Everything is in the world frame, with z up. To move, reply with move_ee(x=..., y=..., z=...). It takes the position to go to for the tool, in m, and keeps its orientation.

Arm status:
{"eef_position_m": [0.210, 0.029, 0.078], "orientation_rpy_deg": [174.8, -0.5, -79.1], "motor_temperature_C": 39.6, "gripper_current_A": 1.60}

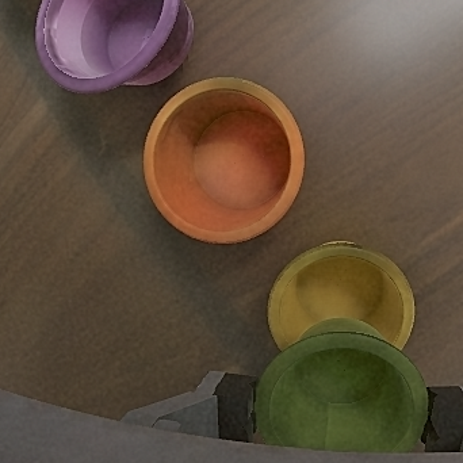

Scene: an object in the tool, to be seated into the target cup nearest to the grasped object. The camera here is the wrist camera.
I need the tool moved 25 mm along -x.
move_ee(x=0.185, y=0.029, z=0.078)
